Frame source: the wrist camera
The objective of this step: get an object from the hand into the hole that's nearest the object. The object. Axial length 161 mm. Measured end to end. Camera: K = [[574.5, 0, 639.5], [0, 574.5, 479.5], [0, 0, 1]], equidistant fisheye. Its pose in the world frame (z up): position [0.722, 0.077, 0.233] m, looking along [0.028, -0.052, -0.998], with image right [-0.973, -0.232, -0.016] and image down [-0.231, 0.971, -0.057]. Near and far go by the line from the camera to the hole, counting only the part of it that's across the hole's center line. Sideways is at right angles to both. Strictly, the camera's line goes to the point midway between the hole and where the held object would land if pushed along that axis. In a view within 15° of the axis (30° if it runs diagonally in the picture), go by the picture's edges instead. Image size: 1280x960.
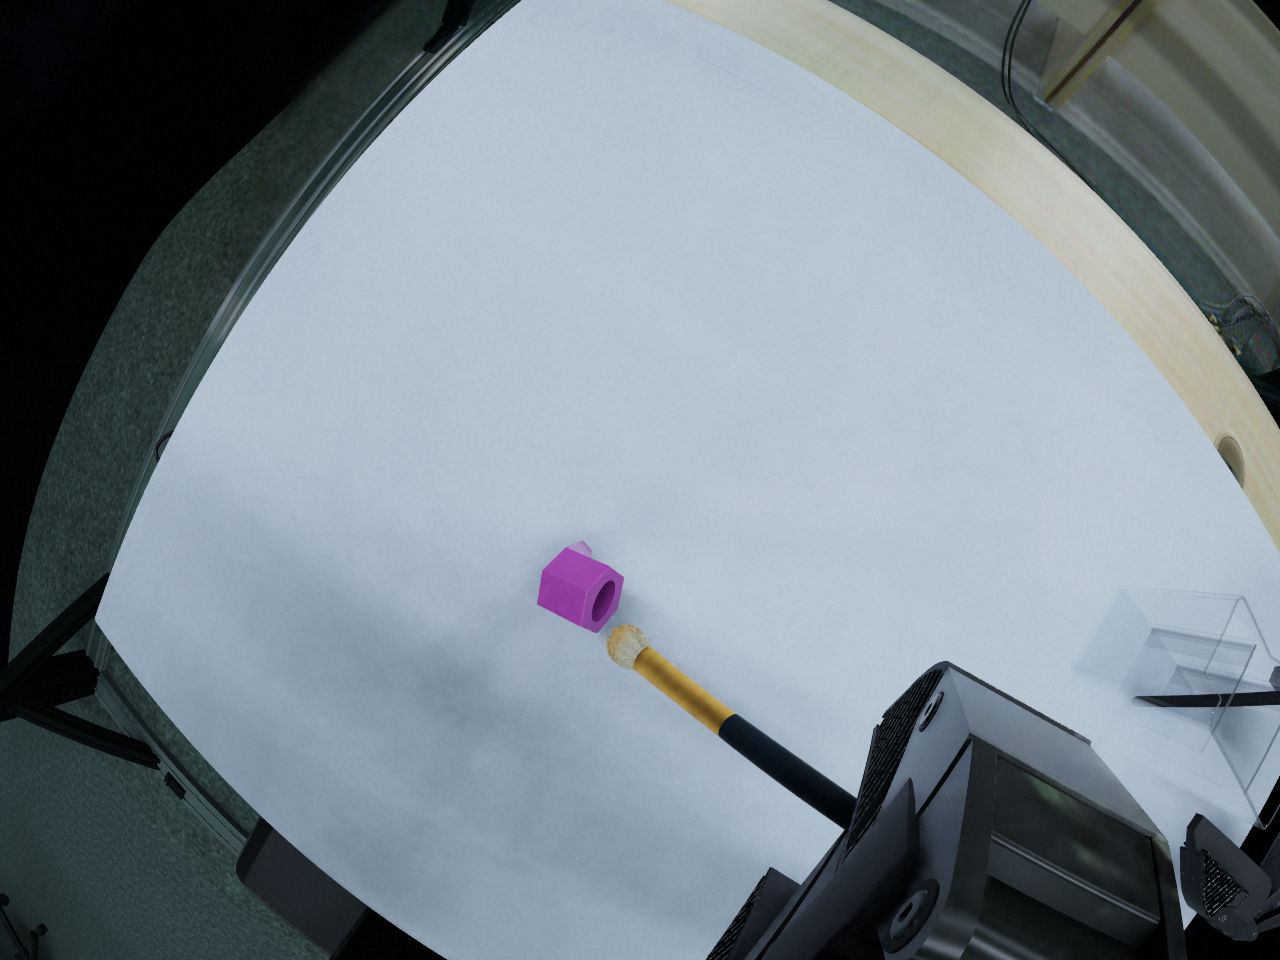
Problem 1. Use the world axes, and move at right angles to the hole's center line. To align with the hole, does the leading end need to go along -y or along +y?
-y

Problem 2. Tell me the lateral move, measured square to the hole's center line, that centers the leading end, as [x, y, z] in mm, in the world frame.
[-1.4, -7.8, -1.0]

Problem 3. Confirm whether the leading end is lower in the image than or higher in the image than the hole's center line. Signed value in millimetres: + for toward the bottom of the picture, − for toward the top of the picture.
8.0

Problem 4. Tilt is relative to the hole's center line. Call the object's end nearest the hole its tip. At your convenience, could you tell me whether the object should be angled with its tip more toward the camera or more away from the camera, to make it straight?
Toward

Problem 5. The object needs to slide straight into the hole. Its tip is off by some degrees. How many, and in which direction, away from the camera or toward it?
20 degrees, away from the camera.
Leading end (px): (614, 634)
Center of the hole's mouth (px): (603, 601)
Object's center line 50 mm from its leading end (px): (725, 722)
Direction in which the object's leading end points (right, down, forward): [-0.59, -0.26, 0.76]
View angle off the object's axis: 46°
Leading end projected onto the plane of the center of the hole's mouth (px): (593, 624)
